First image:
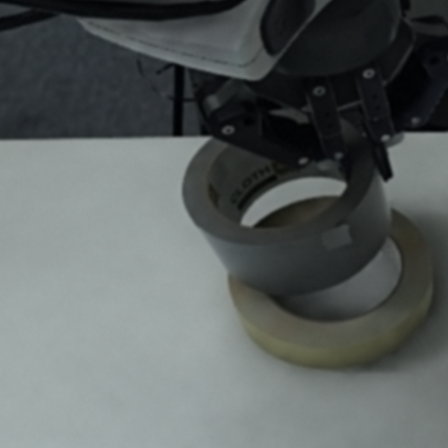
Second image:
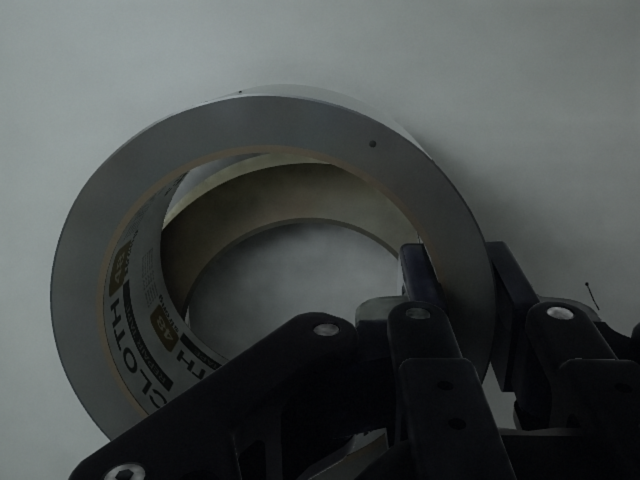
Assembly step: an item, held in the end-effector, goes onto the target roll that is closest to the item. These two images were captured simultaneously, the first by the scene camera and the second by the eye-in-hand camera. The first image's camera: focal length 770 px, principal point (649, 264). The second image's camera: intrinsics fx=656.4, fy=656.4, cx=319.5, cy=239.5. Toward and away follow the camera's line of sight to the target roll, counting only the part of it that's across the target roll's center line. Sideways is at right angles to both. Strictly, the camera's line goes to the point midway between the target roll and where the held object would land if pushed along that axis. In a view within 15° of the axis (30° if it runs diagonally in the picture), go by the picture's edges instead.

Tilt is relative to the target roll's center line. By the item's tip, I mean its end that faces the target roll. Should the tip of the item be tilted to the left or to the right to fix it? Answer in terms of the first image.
The tip should be tilted to the left.
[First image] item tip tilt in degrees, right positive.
9
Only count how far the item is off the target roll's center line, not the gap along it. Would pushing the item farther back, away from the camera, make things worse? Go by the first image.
Yes
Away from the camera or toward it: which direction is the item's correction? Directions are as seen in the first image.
Toward the camera.
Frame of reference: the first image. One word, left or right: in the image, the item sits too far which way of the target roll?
left
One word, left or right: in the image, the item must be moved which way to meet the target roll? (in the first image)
right
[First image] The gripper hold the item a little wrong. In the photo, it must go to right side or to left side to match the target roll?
Right side
